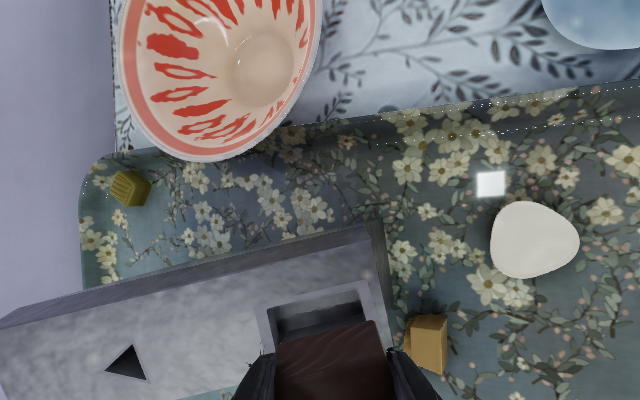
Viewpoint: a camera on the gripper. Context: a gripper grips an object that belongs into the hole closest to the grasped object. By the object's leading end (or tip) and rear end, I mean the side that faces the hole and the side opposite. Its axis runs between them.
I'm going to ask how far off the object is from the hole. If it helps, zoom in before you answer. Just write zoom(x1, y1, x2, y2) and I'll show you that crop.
zoom(240, 200, 440, 400)
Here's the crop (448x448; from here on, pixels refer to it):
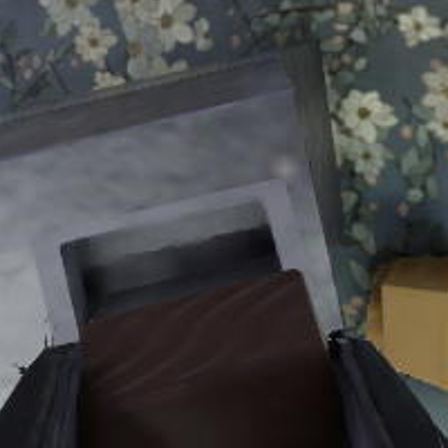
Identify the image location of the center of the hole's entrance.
x=172, y=268
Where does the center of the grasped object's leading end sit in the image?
x=204, y=335
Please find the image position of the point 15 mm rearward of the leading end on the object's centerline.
x=206, y=405
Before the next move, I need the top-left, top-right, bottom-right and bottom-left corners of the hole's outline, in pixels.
x=53, y=244, x=267, y=193, x=289, y=291, x=81, y=341
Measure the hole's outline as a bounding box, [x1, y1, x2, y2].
[53, 193, 289, 341]
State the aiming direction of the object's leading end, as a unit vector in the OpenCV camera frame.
[0.02, -0.14, 0.99]
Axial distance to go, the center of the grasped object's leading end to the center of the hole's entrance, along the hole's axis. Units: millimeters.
23.4 mm
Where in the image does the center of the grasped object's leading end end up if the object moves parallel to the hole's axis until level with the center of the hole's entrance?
x=193, y=250
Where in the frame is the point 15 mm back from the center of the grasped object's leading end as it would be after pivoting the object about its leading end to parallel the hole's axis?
x=213, y=411
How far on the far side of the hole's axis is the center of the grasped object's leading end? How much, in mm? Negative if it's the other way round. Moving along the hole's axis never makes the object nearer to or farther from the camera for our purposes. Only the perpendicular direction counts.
-3.0
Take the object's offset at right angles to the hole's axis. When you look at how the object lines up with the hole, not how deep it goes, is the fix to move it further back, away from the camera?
Yes
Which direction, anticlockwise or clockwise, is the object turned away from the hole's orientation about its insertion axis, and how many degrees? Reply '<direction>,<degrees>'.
anticlockwise,3
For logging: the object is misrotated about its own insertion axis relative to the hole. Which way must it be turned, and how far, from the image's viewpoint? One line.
clockwise 3 degrees
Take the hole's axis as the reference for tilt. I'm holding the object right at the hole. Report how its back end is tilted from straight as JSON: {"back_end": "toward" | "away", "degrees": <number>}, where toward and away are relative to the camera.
{"back_end": "toward", "degrees": 3}
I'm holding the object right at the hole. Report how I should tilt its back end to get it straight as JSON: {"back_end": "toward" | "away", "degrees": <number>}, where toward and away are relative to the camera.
{"back_end": "away", "degrees": 3}
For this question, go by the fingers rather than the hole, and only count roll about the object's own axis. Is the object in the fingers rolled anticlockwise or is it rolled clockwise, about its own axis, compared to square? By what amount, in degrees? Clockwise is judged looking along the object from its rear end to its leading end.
14° anticlockwise
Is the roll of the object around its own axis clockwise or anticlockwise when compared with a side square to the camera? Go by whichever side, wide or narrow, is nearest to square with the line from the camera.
anticlockwise
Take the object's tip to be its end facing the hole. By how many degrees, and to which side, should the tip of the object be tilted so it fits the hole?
3° to the left
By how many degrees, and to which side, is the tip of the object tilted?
3° to the right
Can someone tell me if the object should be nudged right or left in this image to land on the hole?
It should be nudged left.
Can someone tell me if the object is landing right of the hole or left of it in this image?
It's landing right of it.
